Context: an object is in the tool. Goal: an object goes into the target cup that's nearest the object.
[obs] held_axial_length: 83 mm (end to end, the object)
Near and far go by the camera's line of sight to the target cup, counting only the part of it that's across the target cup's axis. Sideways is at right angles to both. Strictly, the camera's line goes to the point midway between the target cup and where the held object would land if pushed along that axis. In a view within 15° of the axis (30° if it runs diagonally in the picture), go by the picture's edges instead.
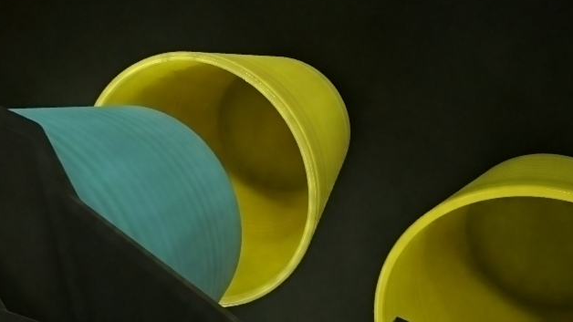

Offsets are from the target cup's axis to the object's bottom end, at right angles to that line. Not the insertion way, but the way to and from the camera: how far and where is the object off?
7.7 mm too close to the camera

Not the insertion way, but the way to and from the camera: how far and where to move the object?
7.7 mm farther from the camera

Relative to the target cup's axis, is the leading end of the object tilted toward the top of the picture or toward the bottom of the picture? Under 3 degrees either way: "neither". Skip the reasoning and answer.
neither

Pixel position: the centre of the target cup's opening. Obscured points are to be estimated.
(188, 181)

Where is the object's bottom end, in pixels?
(140, 214)

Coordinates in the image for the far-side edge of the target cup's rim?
(105, 232)

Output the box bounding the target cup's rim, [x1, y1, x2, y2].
[87, 59, 307, 299]

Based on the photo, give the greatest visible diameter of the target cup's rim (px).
250 px

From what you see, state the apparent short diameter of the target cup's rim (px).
208 px

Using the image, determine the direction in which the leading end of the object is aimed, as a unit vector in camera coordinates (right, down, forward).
[0.52, -0.11, 0.85]

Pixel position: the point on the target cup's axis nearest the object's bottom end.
(118, 224)

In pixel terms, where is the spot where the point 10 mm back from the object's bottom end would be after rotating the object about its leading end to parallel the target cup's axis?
(120, 226)

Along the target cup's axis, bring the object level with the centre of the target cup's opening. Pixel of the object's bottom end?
(209, 172)

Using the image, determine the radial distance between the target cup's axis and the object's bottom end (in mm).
7.7 mm
